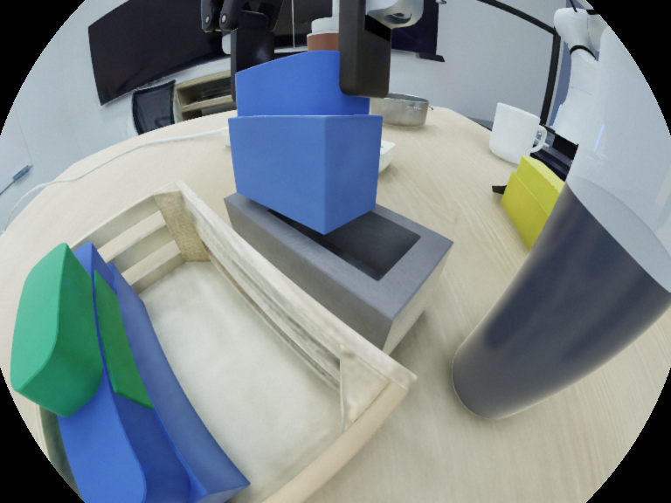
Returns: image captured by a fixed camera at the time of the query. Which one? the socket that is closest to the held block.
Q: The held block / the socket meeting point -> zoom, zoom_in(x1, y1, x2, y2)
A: zoom_in(30, 0, 440, 410)
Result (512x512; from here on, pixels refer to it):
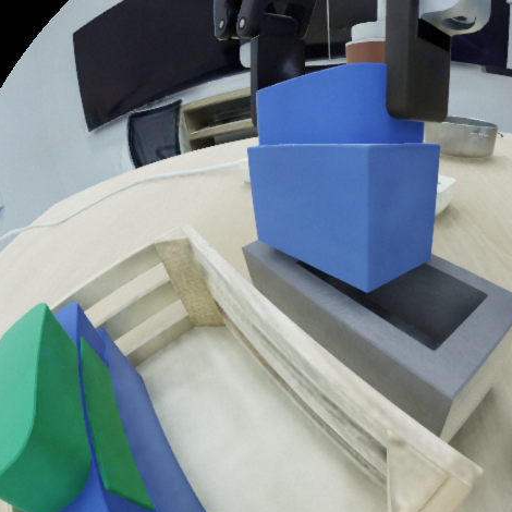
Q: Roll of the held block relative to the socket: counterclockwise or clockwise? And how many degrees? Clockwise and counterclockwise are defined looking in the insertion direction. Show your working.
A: Across its bottom, its midline runs from (299, 260) to (364, 235)
Matched to the socket, that would run from (299, 259) to (365, 235)
So it's rolled about 1° counterclockwise
Answer: 1° counterclockwise
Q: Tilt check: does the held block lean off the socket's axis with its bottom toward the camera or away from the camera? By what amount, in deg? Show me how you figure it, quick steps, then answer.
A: If it were straight, the held block would be seen about 60° from end-on
It's seen about 68° from end-on
Its tail end leans 68 - 60 = 8° away from the camera, so its bottom points toward the camera
Answer: 8° toward
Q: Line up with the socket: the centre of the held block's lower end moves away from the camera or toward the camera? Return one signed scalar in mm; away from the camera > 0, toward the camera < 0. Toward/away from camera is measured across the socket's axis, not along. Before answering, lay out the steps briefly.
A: Bottom at (334, 246), socket at (385, 276)
Gap along the axis ≈ 6.1 mm
Pushed straight in, it lands at (336, 260)
Its miss has a component of 19.1 px away from the camera
Scale that way ≈ 1.59 px/mm
Offset = 19.1 / 1.59 = 12.0 mm
Answer: -12.0
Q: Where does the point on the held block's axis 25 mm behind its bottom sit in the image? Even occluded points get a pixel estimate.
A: (331, 178)
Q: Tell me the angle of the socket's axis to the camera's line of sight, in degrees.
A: 54
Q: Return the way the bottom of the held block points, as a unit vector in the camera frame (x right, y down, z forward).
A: [-0.02, 0.82, 0.57]
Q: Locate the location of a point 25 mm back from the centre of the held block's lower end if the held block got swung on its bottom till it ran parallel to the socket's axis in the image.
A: (328, 180)
